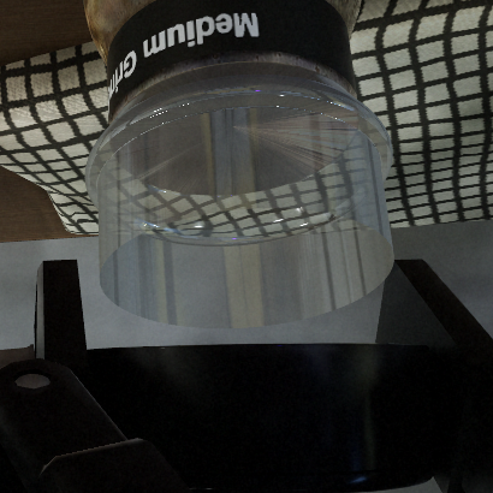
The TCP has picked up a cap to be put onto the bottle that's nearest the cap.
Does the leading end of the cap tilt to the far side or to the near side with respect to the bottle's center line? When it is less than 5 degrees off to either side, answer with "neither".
near side

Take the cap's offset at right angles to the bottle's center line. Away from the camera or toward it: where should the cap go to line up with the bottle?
Away from it

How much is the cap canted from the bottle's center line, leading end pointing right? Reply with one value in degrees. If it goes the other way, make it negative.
3.1
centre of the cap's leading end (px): [248, 348]
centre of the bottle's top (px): [236, 184]
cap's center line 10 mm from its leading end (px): [250, 414]
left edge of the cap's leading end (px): [80, 351]
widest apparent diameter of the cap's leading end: 350 px
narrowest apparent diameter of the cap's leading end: 9 px
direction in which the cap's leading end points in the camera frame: [-0.01, -1.00, 0.09]
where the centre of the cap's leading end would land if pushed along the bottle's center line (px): [234, 164]
